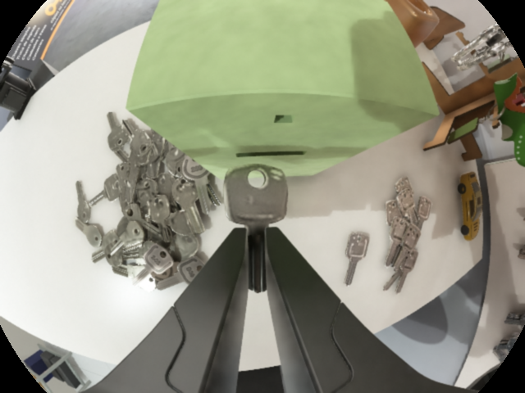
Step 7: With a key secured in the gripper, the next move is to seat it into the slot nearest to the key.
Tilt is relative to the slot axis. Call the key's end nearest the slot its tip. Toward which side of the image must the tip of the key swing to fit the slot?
Left

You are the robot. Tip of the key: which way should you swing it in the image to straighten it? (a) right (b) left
b

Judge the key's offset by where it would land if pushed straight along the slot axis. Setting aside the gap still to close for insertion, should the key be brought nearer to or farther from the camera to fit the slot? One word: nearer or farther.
farther

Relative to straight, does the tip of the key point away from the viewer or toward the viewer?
away

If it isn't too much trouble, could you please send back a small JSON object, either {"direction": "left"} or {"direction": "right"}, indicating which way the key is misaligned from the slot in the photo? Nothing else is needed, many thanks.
{"direction": "left"}

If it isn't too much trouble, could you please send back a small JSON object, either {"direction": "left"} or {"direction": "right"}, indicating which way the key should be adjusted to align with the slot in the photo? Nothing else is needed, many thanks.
{"direction": "right"}

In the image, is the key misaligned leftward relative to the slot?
Yes
